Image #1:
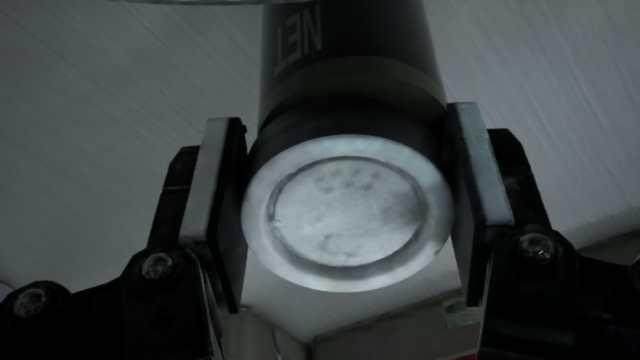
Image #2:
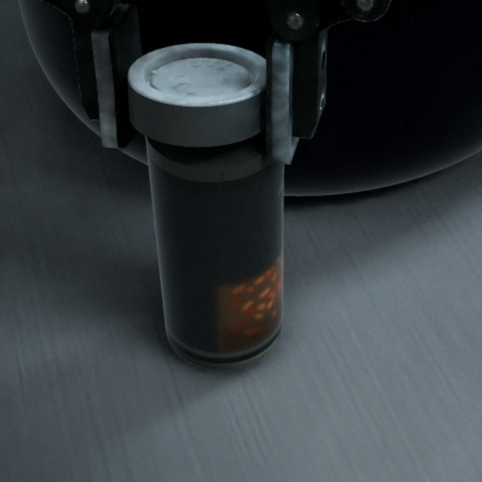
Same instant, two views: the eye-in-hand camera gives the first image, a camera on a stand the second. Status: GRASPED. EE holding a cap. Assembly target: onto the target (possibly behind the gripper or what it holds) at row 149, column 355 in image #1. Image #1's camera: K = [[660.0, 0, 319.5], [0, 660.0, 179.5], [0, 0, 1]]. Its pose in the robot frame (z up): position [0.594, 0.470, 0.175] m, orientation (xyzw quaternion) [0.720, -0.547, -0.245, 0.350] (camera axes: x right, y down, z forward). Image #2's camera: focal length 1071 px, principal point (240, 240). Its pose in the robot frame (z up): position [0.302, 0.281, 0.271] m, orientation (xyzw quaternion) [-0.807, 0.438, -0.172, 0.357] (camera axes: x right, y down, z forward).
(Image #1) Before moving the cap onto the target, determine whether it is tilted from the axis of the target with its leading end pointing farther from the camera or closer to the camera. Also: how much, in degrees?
10.4° farther
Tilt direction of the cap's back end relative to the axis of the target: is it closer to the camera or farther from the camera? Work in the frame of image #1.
closer
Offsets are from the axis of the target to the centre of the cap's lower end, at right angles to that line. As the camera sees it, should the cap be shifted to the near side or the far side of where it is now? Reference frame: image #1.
the near side
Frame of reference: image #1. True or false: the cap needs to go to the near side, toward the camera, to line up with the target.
True
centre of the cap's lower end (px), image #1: (344, 179)
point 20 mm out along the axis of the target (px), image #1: (362, 228)
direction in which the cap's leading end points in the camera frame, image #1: [-0.01, -0.65, 0.76]
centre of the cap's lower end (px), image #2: (201, 113)
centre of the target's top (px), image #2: (214, 122)
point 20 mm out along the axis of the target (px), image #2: (210, 64)
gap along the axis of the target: 5.4 mm
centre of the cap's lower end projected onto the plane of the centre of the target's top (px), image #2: (202, 128)
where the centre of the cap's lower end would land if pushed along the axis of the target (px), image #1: (342, 160)
